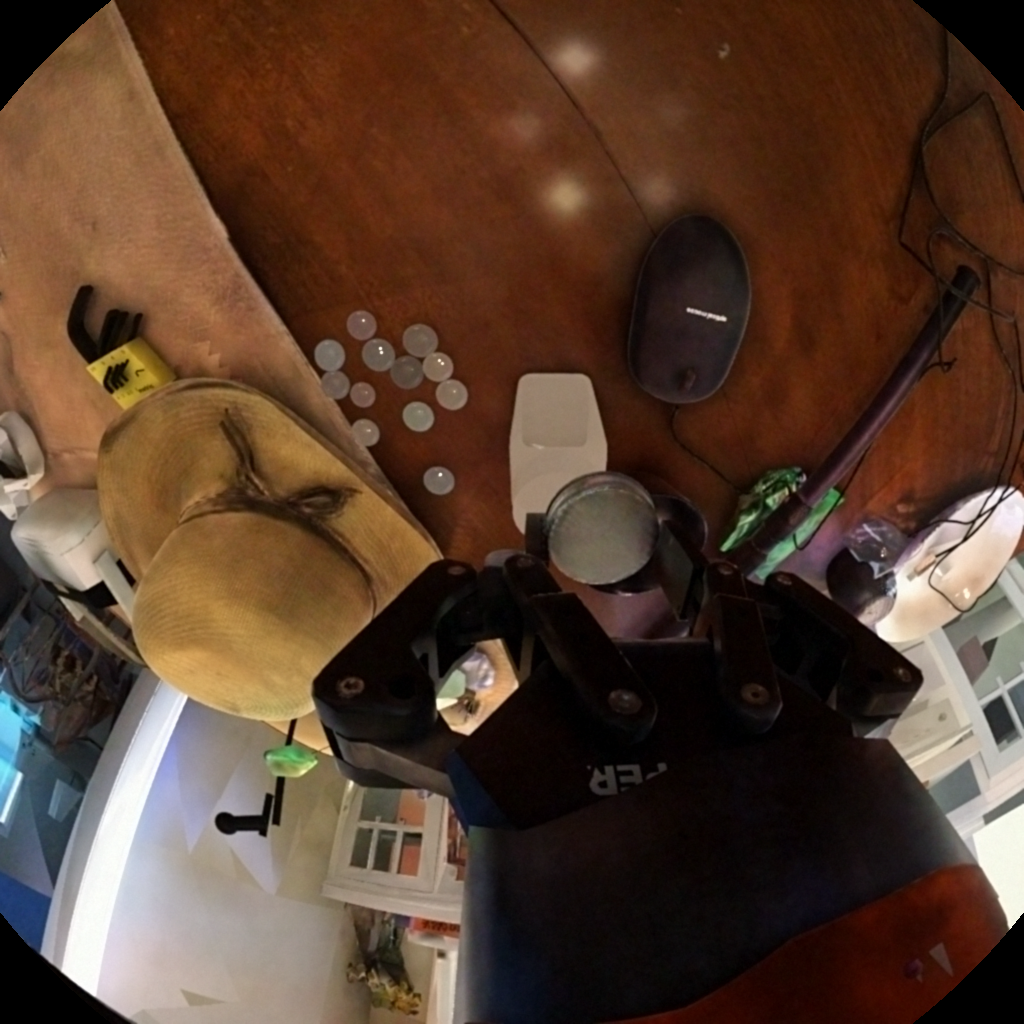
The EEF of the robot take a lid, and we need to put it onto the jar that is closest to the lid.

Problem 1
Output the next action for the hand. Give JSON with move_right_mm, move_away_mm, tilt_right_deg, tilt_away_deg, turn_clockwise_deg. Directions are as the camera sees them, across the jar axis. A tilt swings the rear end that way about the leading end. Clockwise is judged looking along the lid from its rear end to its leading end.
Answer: {"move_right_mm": -15.6, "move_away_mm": -0.4, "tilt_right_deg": -3, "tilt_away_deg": 9, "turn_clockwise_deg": 0}

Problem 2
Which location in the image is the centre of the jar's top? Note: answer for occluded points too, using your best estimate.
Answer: (559, 511)

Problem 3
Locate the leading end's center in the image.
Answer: (599, 523)

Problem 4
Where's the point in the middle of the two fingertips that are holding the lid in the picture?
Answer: (600, 536)

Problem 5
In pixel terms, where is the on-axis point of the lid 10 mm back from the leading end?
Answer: (603, 537)

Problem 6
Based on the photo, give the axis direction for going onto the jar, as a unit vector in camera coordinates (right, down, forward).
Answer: [0.05, -0.63, 0.78]

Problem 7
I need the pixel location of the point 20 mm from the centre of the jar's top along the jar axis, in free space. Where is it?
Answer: (560, 545)

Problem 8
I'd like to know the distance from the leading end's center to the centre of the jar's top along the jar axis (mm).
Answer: 8.9 mm

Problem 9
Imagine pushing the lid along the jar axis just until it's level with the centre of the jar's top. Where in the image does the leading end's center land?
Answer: (597, 508)
